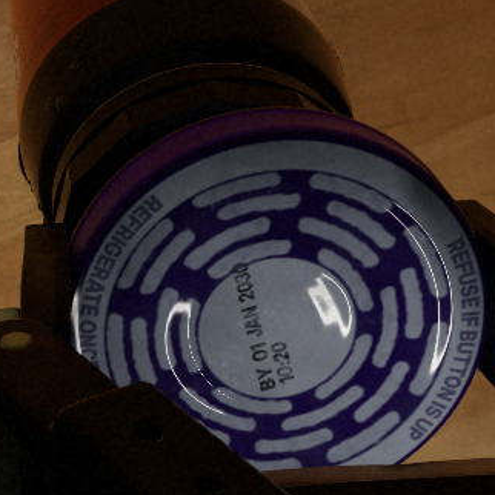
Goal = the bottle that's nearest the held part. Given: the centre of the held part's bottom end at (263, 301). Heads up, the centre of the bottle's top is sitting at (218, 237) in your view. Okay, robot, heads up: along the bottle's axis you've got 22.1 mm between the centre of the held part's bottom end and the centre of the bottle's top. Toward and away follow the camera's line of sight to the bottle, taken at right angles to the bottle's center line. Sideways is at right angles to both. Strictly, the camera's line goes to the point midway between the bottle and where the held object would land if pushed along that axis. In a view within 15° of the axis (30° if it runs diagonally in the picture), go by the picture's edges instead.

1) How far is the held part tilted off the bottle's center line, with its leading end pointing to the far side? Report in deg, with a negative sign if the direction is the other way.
+14
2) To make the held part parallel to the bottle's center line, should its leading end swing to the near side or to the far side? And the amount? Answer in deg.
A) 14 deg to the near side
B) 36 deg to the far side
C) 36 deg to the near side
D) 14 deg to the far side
A
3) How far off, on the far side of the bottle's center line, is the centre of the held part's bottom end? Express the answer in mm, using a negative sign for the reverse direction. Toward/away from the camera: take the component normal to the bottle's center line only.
-4
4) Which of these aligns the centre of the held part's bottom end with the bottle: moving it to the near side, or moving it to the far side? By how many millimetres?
Far side, 4 mm
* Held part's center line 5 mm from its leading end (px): (271, 318)
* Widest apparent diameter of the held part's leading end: 417 px
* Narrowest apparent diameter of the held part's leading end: 364 px
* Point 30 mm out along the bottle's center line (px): (260, 363)
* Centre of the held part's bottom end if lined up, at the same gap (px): (247, 326)
